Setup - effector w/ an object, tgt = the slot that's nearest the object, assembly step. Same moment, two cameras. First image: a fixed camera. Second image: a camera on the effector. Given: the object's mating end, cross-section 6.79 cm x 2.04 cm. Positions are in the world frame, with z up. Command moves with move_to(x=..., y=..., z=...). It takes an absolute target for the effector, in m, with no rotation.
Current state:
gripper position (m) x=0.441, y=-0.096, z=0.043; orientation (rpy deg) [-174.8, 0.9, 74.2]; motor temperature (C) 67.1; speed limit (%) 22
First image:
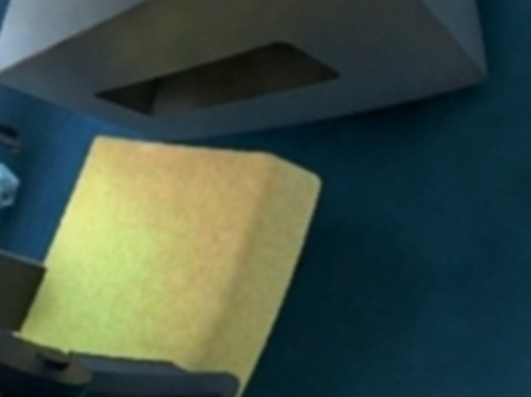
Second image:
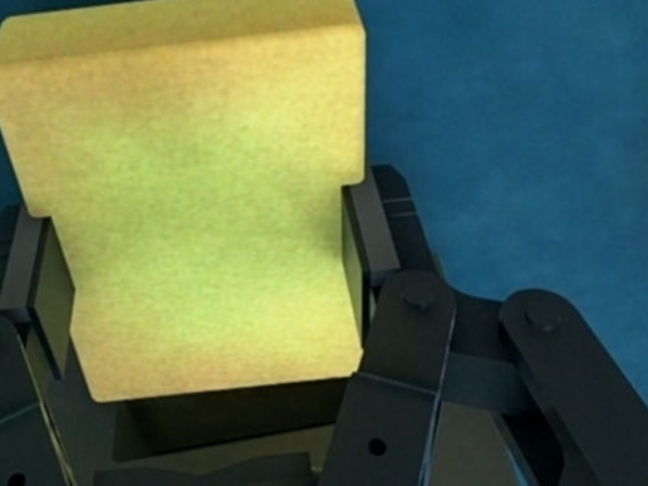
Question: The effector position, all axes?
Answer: x=0.441, y=-0.096, z=0.043
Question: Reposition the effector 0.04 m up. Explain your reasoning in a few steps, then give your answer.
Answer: Now at x=0.441, y=-0.096, z=0.043
Move by x=0.000, y=0.000, z=0.040
x: 0.441 + 0.000 = 0.441
y: -0.096 + 0.000 = -0.096
z: 0.043 + 0.040 = 0.083
Answer: move_to(x=0.441, y=-0.096, z=0.083)
